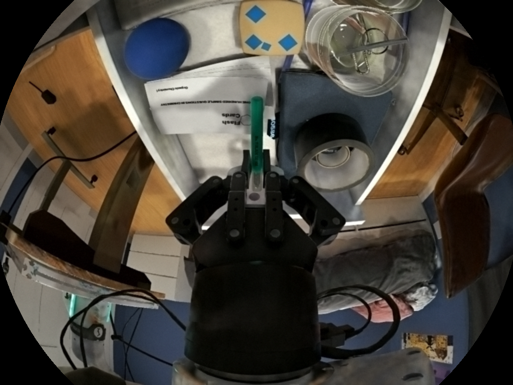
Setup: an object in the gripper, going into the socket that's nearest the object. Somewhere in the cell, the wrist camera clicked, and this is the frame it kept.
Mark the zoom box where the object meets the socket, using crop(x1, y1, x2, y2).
crop(200, 150, 300, 250)
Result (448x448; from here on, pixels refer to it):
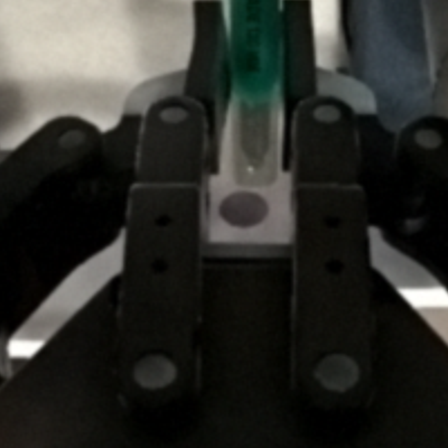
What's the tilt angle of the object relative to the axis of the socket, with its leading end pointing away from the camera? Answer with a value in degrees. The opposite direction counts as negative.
1
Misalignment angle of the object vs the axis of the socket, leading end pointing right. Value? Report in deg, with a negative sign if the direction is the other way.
0
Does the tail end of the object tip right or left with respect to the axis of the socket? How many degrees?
0 degrees
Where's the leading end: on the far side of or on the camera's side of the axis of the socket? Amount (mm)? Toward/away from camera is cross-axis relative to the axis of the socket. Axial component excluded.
Camera's side, 3.4 mm
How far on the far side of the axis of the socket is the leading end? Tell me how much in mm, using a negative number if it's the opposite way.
-3.4
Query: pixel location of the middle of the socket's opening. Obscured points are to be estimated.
[243, 209]
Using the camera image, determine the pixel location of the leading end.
[255, 183]
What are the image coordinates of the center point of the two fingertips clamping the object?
[255, 34]
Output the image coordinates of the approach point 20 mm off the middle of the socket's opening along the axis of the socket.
[242, 172]
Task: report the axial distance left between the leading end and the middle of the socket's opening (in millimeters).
18.9 mm
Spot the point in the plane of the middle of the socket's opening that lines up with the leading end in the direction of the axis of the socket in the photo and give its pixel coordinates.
[255, 218]
